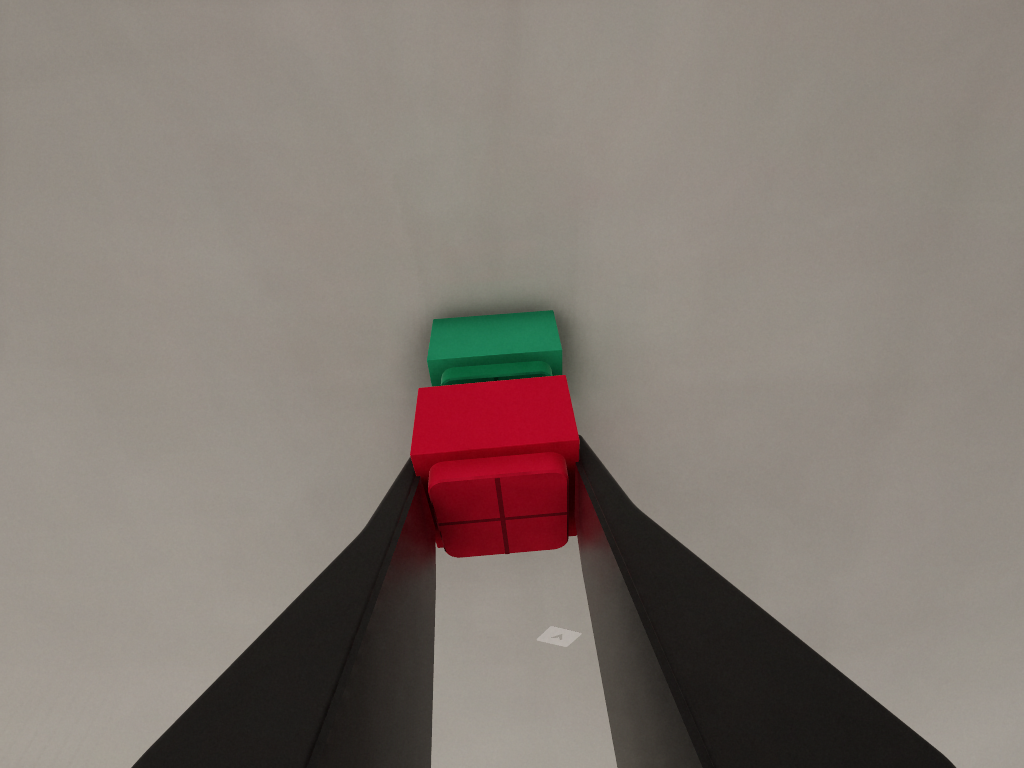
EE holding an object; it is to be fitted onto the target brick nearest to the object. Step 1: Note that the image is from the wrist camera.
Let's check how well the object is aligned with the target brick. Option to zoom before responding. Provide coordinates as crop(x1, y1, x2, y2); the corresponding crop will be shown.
crop(420, 310, 640, 530)
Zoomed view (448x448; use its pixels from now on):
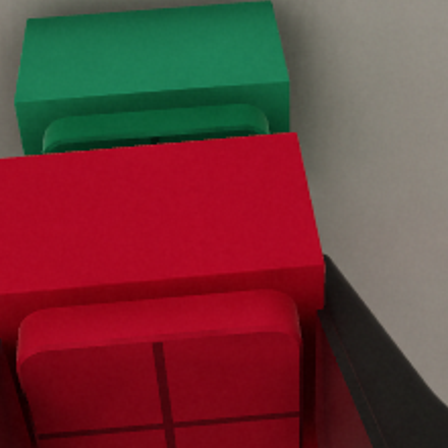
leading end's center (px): (159,249)
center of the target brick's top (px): (163,223)
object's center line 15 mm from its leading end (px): (164,352)
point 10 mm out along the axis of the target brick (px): (165,281)
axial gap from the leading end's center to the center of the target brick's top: 5.6 mm
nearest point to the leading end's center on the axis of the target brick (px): (164,254)
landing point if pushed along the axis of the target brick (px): (158,217)

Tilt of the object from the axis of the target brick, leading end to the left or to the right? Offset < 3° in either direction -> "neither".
neither

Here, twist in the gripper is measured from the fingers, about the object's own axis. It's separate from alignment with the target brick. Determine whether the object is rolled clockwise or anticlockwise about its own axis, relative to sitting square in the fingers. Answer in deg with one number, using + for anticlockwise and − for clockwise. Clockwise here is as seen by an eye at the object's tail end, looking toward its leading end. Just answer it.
0

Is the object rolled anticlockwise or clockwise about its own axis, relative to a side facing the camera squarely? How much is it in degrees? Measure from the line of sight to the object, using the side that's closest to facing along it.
3° anticlockwise

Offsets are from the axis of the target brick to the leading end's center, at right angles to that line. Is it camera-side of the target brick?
Yes.

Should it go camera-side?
No.

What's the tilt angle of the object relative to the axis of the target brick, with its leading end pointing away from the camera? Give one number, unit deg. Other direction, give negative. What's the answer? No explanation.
-4
